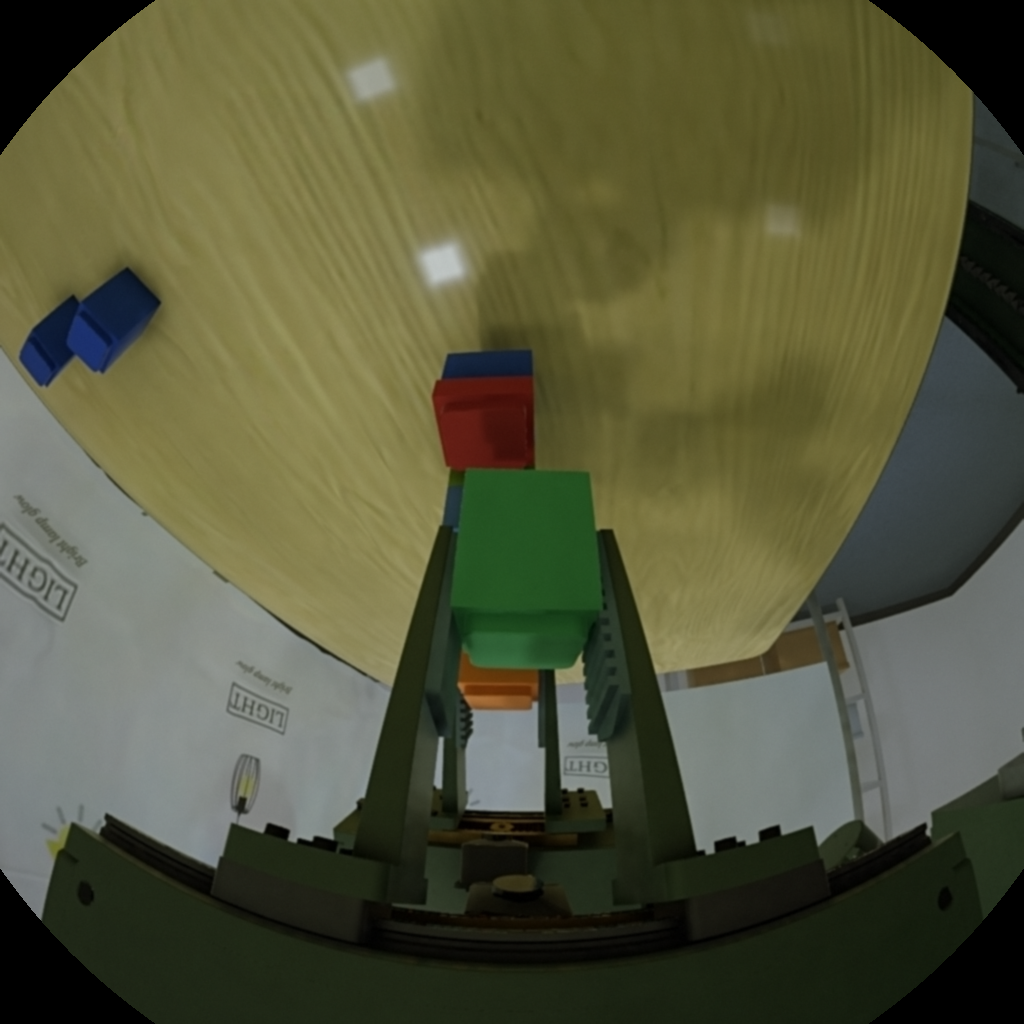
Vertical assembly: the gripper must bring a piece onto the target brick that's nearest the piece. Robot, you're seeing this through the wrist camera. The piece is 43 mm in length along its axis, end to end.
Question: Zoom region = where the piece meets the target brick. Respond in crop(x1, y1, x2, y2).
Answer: crop(360, 230, 800, 670)
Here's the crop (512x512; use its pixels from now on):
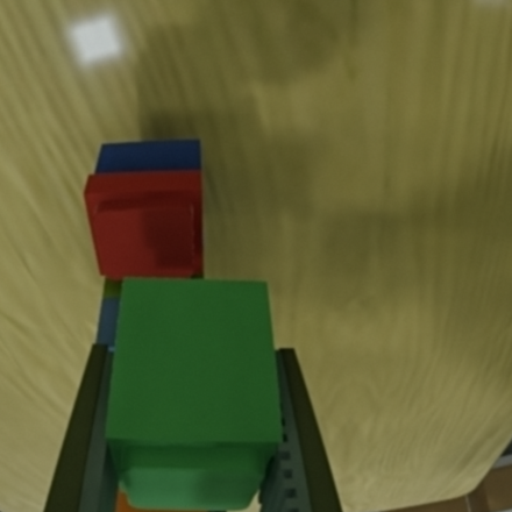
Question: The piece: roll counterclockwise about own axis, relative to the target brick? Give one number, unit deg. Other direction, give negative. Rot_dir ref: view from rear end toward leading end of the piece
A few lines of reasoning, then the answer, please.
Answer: Across its leading end, its midline runs from (128, 320) to (257, 323)
Matched to the target brick, that would run from (128, 322) to (258, 321)
So it's rolled about 3° clockwise
Answer: -3
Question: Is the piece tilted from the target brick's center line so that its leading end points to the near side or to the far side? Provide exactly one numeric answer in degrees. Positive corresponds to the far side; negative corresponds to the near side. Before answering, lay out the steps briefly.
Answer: Leading end at (193, 322)
30 mm back along its center line: (191, 434)
If it were straight, that would be at (193, 432)
The difference has a component of 2.0 px to the far side
At about 2.09 px/mm, that's 2.0 / 2.09 = 1.0 mm
Its rear end leans asin(1.0 / 30) = 2° that way, so its leading end points to the near side
Answer: -2
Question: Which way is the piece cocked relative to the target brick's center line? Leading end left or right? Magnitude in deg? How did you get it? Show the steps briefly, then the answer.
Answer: Leading end at (193, 322)
30 mm back along its center line: (191, 434)
If it were straight, that would be at (193, 432)
The difference has a component of 0.9 px left
At about 4.7 px/mm, that's 0.9 / 4.7 = 0.2 mm
Its rear end leans asin(0.2 / 30) = 0° that way
Answer: 0 deg
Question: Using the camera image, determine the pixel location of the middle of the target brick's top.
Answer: (145, 247)
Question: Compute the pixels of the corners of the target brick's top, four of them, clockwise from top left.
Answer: (90, 211), (193, 207), (194, 279), (104, 281)
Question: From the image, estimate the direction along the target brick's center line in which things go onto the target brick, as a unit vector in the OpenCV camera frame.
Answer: [0.02, -0.78, 0.62]
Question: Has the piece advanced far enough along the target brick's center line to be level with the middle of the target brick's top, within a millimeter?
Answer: no
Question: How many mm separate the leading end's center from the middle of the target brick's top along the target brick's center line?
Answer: 26.1 mm
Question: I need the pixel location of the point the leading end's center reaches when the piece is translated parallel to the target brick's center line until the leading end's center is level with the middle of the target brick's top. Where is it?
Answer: (193, 249)
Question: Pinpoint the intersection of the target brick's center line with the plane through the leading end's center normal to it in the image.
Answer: (139, 319)
